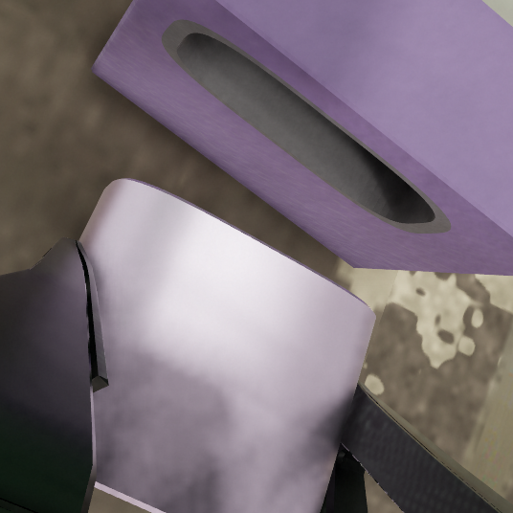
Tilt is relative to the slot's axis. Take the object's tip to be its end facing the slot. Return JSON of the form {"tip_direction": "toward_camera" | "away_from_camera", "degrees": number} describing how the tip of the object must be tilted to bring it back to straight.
{"tip_direction": "toward_camera", "degrees": 9}
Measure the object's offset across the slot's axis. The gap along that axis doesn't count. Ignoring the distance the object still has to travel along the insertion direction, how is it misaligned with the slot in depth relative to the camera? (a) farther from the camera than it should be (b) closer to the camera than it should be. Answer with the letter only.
a
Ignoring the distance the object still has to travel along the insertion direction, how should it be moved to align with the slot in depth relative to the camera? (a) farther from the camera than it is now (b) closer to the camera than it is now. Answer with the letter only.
b
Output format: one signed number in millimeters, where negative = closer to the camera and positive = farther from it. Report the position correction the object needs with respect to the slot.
-1.9
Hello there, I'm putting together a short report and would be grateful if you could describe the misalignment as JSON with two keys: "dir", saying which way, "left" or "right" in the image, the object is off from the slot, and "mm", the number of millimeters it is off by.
{"dir": "right", "mm": 1.8}
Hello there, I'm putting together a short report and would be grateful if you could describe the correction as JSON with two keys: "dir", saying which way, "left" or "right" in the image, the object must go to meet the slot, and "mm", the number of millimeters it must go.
{"dir": "left", "mm": 1.8}
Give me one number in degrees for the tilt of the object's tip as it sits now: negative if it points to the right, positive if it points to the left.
+10°
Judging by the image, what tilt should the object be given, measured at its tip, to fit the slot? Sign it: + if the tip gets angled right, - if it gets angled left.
10°
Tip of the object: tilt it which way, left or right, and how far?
10° to the right
